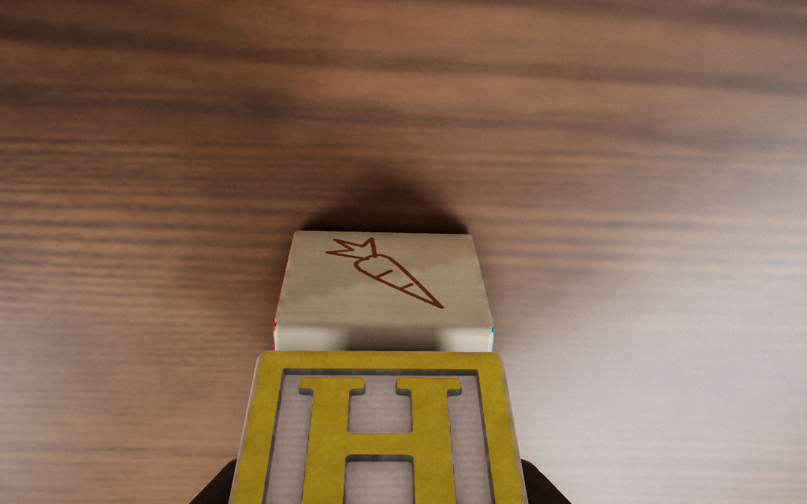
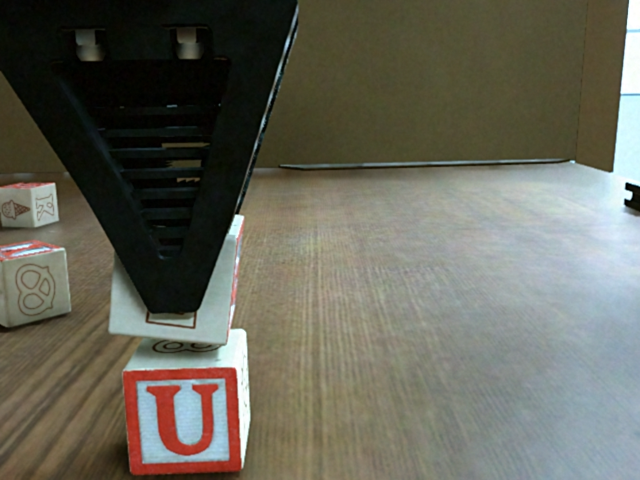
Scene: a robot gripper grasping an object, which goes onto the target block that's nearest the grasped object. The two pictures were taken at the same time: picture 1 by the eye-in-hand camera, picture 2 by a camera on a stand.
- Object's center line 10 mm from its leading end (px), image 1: (379, 496)
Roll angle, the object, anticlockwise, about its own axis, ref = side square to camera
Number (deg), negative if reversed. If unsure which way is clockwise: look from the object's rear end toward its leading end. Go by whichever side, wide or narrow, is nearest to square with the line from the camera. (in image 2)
-6
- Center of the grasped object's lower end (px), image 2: (175, 323)
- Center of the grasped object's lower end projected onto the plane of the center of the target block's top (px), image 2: (177, 348)
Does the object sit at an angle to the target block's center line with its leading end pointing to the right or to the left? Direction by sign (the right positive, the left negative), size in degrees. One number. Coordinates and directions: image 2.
-8
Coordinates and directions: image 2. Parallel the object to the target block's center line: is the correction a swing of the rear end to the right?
No
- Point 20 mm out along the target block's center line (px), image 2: (183, 277)
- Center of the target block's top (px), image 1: (381, 415)
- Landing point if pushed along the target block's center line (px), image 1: (380, 398)
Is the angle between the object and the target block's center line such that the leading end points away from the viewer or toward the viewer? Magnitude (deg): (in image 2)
2 degrees away
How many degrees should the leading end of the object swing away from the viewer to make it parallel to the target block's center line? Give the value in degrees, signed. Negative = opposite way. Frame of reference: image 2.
-2
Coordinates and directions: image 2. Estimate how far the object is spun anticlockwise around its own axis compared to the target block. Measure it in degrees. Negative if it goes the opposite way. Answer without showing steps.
1
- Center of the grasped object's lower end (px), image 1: (380, 432)
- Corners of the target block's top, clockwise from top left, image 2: (144, 331), (245, 328), (237, 366), (120, 369)
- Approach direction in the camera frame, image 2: [0.02, 0.98, 0.21]
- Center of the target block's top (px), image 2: (187, 347)
